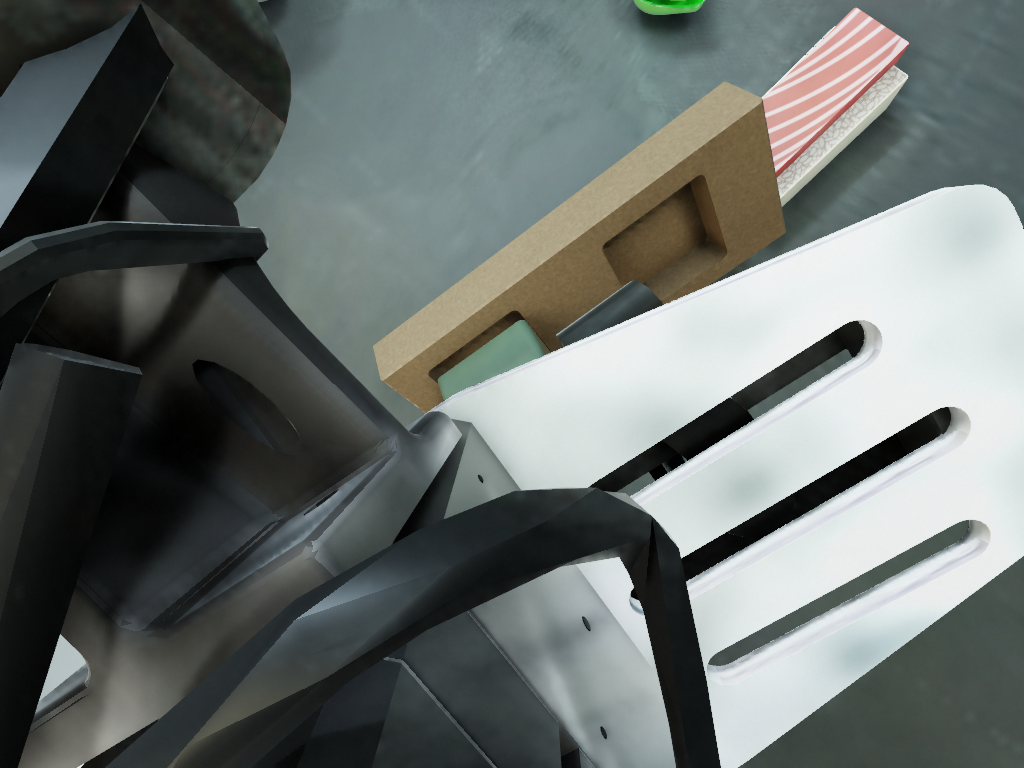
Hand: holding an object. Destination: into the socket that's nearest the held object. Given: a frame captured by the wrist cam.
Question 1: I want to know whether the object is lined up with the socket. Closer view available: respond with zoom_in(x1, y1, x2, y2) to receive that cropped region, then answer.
zoom_in(420, 280, 650, 510)
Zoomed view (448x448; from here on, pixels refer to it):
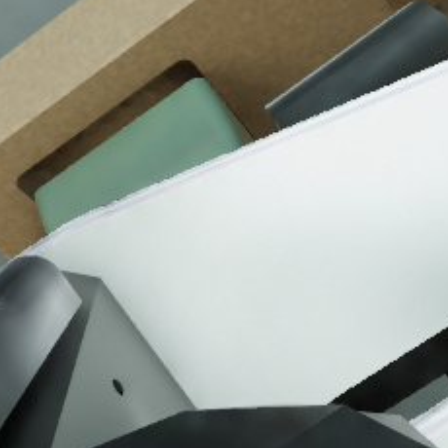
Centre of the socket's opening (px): [153, 176]
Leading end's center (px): [166, 189]
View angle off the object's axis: 45 degrees
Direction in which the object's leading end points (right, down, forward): [-0.31, -0.65, 0.69]
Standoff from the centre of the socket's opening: 3 mm
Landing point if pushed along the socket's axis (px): [161, 178]
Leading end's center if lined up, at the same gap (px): [158, 187]
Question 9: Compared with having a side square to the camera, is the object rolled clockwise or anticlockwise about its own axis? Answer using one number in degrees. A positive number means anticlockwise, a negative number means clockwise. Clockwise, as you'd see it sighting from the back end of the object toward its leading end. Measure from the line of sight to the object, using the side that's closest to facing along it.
13
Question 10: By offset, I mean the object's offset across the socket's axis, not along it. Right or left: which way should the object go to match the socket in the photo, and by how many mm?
Left, 1 mm
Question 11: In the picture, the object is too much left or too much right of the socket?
Too much right
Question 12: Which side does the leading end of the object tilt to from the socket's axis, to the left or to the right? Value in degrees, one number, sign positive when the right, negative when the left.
0
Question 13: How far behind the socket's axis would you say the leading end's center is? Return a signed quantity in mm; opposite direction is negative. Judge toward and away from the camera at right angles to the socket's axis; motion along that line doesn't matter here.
1
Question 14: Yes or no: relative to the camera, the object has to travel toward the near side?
Yes
